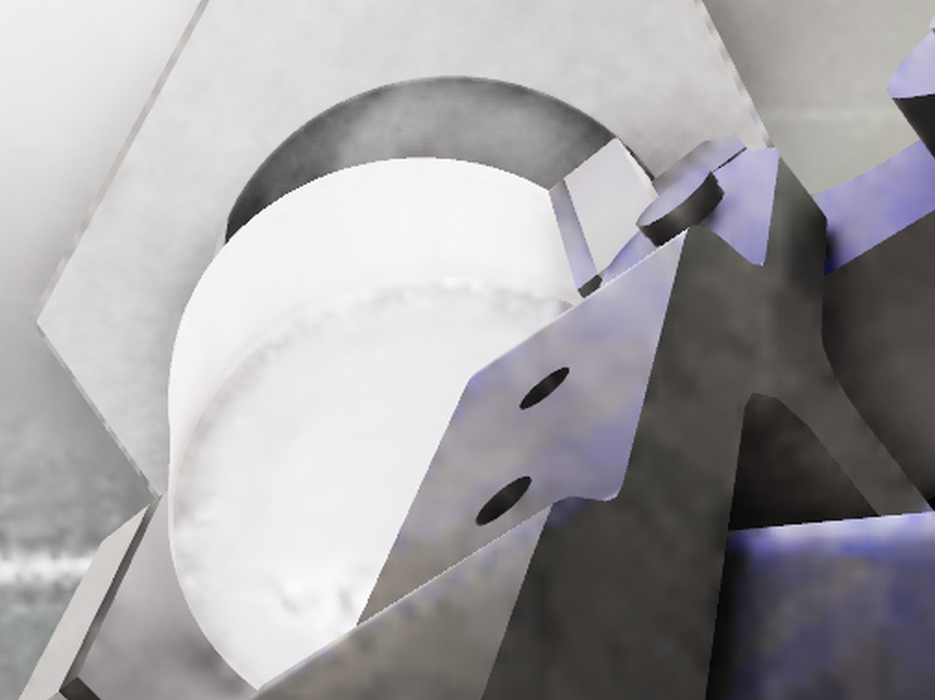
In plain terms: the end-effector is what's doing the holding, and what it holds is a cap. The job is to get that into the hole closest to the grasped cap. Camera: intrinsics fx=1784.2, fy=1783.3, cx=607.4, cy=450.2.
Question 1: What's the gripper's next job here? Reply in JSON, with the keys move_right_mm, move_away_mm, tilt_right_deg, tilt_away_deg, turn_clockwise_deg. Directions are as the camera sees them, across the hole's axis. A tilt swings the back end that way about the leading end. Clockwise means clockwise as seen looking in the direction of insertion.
{"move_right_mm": 3.3, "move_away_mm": -4.3, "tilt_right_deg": -4, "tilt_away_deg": -5, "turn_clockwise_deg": 0}

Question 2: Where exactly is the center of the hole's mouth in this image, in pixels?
[456, 323]

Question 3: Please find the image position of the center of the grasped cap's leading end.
[420, 392]

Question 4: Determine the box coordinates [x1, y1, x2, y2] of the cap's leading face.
[171, 158, 658, 601]

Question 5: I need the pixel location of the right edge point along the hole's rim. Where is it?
[700, 314]

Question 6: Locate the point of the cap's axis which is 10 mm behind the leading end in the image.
[429, 446]

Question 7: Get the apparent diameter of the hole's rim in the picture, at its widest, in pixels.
491 px

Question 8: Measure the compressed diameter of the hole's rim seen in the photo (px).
468 px

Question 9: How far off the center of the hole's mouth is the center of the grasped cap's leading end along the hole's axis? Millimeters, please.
5.0 mm

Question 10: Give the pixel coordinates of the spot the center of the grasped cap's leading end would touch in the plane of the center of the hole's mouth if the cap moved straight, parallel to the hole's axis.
[419, 373]

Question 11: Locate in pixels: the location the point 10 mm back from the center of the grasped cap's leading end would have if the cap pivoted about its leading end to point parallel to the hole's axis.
[420, 436]
